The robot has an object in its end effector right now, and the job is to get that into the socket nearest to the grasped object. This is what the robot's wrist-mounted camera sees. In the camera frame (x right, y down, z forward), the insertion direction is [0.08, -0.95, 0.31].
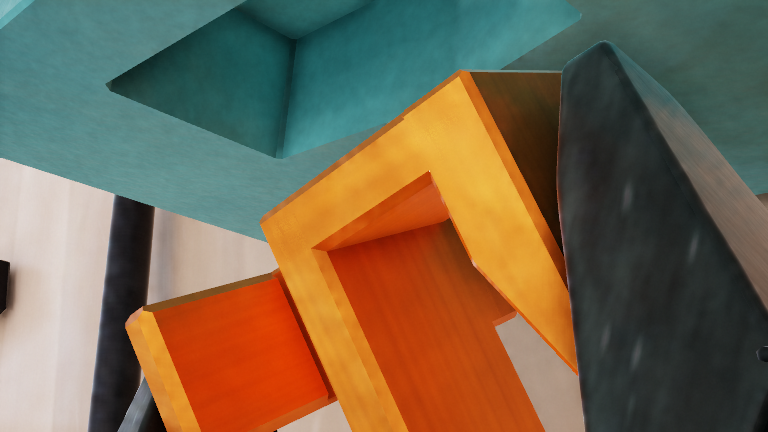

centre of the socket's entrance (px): (331, 66)
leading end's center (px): (341, 202)
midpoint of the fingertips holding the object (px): (368, 243)
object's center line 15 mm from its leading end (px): (404, 336)
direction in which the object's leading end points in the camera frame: [-0.42, -0.89, 0.17]
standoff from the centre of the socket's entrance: 16.9 mm
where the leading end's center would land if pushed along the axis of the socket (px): (356, 57)
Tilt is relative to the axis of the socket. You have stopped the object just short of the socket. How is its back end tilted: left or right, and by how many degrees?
Right, 29.9°
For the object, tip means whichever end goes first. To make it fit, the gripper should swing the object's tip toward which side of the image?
Right
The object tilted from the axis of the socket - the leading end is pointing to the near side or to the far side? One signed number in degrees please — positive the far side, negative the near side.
-4.6
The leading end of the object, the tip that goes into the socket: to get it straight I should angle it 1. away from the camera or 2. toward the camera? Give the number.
1
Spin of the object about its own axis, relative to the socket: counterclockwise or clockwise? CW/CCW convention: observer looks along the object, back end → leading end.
clockwise
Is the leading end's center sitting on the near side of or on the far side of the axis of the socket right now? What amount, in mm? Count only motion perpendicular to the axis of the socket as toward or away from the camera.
2.7 mm to the near side
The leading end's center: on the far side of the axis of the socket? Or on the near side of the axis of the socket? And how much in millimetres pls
2.7 mm to the near side
